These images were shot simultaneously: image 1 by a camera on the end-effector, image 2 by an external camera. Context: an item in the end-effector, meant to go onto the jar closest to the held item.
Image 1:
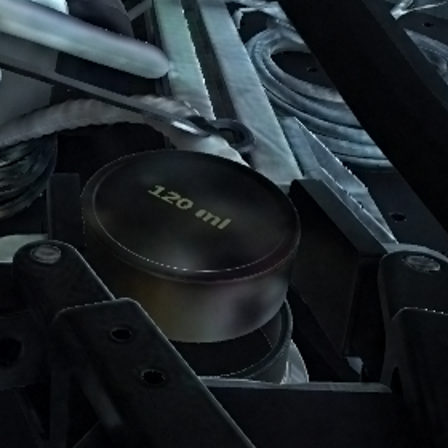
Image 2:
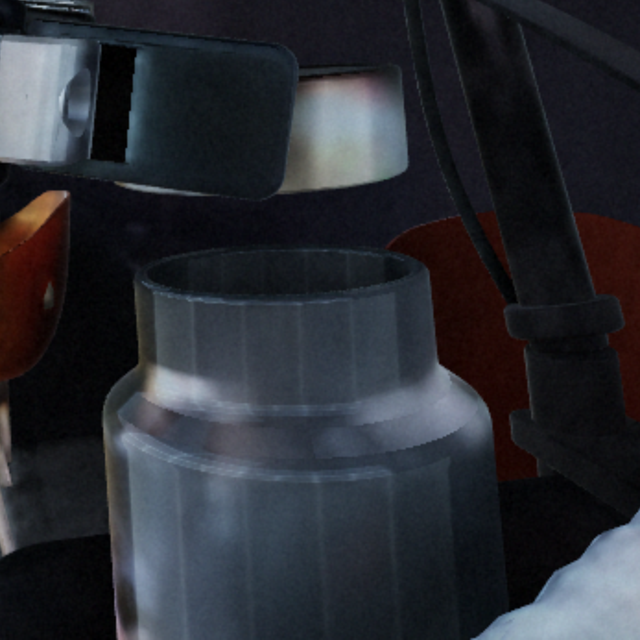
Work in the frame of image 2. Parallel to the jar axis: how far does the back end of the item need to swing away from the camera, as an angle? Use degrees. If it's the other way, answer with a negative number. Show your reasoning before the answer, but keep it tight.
If it were straight, the item would be seen about 86° from end-on
It's seen about 81° from end-on
Its back end leans 86 - 81 = 5° closer to the camera, so its leading end points farther from the camera
=> 5
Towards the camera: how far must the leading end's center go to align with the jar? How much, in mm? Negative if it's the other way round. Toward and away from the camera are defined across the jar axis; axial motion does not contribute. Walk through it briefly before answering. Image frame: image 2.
Image 2: leading end at [253, 171], jar at [274, 264]
Image 1: leading end at [179, 263], jar at [194, 305]
Let g be the gap along the axis, d the offset away from image 2's camera, and s the offset to the right in image 2
s ≈ -2.0 mm
In image 2 it looks 15.5 mm out along the axis: 0.99 g + 0.17 d = 15.5
In image 1 it looks -3.8 mm across the axis (right is positive): -0.98 d - 0.2 s = -3.8
Solving: g = 14.9 mm, d = 4.3 mm
=> 4.3
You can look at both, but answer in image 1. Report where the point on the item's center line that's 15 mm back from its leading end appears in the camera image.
[187, 211]
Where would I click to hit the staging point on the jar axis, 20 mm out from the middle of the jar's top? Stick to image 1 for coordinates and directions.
[198, 240]
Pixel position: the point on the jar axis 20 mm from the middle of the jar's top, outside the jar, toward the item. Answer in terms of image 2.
[263, 141]
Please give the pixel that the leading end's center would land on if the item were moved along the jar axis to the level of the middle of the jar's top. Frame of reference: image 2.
[261, 260]
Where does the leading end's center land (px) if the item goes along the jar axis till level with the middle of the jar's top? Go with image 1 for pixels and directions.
[177, 311]
